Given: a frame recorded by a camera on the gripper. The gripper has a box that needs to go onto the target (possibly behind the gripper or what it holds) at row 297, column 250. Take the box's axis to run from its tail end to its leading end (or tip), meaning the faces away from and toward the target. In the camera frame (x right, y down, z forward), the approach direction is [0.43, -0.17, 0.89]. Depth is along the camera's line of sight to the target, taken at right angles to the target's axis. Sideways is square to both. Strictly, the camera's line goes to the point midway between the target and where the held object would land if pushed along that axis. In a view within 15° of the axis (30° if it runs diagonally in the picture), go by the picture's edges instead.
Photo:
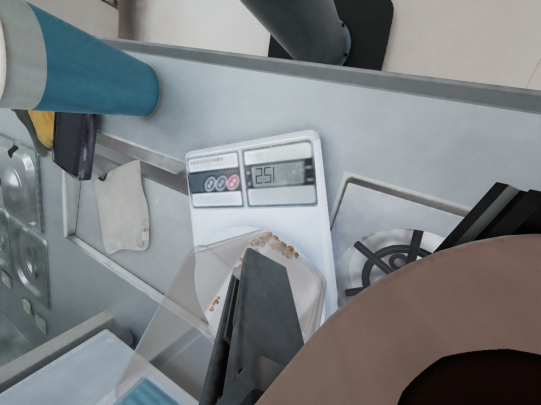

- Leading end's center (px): (255, 305)
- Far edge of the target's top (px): (216, 334)
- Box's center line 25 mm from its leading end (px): (241, 321)
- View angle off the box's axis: 37.9°
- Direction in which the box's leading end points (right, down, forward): [0.37, -0.09, 0.93]
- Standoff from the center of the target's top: 15.1 mm
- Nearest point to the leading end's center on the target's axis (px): (241, 306)
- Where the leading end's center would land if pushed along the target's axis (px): (263, 296)
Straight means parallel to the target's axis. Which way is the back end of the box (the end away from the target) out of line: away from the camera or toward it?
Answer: Toward it
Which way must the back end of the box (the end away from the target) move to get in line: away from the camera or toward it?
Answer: Away from the camera
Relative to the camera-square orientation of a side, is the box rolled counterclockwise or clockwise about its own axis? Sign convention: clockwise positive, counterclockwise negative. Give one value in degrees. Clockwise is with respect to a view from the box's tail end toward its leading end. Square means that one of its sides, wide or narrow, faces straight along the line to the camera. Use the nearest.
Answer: -4.1
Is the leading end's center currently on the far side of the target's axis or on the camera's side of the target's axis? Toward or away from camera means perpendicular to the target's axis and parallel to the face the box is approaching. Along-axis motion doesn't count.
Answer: Camera's side
